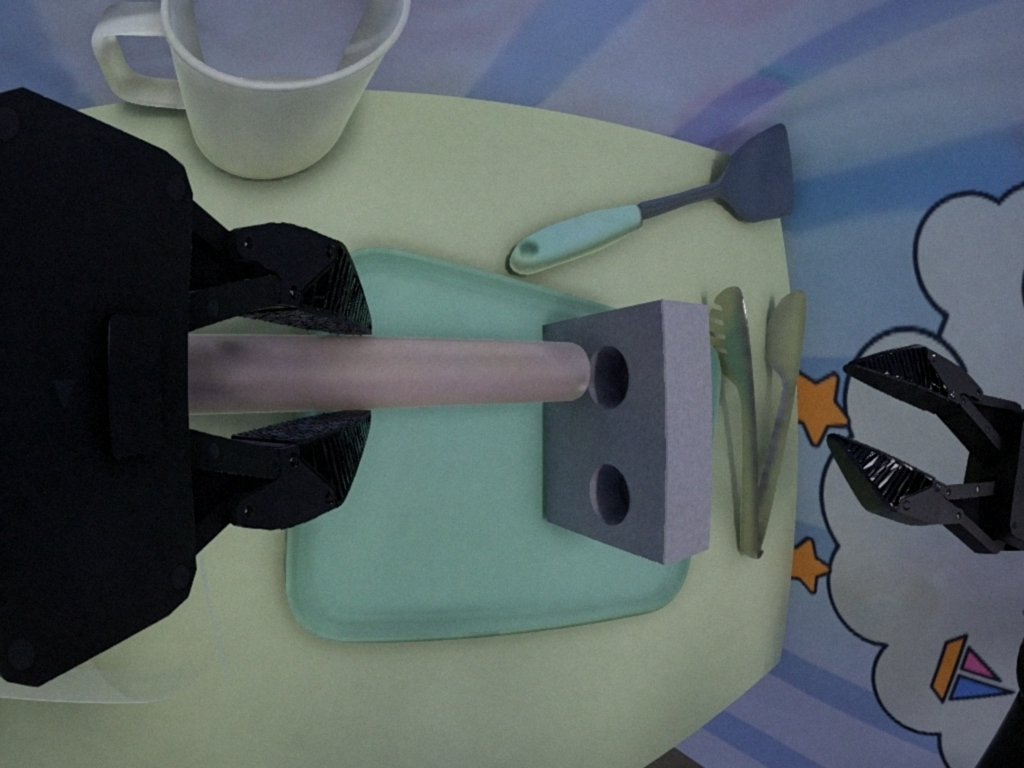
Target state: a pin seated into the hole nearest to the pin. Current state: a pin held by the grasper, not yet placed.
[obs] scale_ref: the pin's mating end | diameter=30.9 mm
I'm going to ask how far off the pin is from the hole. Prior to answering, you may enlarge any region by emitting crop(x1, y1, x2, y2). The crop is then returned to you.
crop(330, 240, 650, 560)
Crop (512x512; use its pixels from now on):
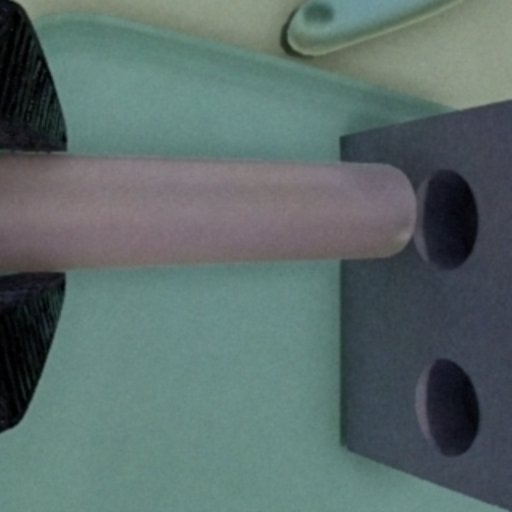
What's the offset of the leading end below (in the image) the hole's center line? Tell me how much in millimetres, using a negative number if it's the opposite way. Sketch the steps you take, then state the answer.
Leading end at [388, 210], hole at [442, 220]
Gap along the axis ≈ 13.7 mm
Pushed straight in, it lands at [421, 210]
Its miss has a component of 10.2 px up in the image
Scale that way ≈ 3.04 px/mm
Offset = 10.2 / 3.04 = 3.4 mm
So: -3.4
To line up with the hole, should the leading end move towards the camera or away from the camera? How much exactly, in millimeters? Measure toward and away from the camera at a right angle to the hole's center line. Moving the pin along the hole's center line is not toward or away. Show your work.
Leading end at [388, 210], hole at [442, 220]
Gap along the axis ≈ 13.7 mm
Pushed straight in, it lands at [421, 210]
Its miss has a component of 20.9 px away from the camera
Scale that way ≈ 1.9 px/mm
Offset = 20.9 / 1.9 = 11.0 mm
So: 11.0 mm towards
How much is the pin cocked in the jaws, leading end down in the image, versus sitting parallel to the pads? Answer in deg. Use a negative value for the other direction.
0
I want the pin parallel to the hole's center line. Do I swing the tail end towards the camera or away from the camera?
away
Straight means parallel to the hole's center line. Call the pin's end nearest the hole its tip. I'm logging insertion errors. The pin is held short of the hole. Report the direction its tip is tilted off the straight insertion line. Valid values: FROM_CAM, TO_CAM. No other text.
FROM_CAM
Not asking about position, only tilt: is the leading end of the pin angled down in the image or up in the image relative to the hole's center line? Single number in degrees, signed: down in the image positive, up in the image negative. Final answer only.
0
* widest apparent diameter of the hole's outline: 102 px
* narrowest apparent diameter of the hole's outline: 67 px
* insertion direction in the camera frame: [0.88, -0.02, 0.48]
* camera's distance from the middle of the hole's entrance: 25.8 cm
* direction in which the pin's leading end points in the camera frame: [0.84, -0.02, 0.54]
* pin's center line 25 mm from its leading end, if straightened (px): [322, 211]
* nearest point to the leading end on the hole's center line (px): [409, 221]
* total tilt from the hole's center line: 4°
